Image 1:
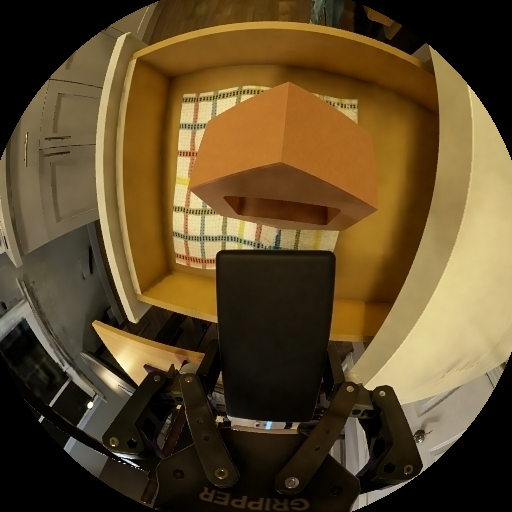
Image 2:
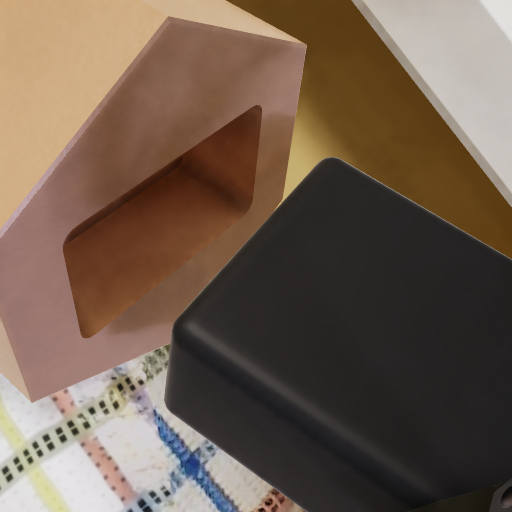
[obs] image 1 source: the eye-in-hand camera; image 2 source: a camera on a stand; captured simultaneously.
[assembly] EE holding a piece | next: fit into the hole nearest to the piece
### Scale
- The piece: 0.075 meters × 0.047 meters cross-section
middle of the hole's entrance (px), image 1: (281,211)
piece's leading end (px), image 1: (276,249)
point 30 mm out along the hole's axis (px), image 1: (276,253)
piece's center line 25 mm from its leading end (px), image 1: (275,284)
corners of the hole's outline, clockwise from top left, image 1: (221,195), (343,209), (325,225), (238,215)
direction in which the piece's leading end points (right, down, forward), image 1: [0.00, -1.00, -0.04]
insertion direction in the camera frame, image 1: [0.14, -0.99, 0.04]
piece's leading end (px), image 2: (243,274)
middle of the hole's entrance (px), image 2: (173,220)
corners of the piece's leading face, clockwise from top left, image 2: (325,150), (294,242), (159,402), (167,322)
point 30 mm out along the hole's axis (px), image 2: (251,277)
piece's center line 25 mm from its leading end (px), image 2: (318,323)
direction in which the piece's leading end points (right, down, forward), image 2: [-0.82, -0.53, 0.22]
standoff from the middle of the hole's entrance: 0.0275 m
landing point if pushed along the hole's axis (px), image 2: (173,223)
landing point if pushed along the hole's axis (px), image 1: (281,211)
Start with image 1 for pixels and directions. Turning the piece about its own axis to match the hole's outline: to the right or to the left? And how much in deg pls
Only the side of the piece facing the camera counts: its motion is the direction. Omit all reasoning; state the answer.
0 degrees
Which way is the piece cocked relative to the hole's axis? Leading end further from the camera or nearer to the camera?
nearer
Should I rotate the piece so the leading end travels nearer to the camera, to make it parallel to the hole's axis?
no
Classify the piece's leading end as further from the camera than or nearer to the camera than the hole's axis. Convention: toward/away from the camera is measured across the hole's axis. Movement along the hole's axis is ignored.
further
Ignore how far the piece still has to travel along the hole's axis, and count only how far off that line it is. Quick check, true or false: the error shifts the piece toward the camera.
False
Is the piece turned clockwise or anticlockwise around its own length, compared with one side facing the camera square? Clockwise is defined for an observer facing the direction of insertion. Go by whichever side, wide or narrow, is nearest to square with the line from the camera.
anticlockwise
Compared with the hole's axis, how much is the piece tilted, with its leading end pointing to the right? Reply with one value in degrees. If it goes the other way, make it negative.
-7
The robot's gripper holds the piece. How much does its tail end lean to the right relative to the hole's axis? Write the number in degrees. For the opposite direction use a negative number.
7
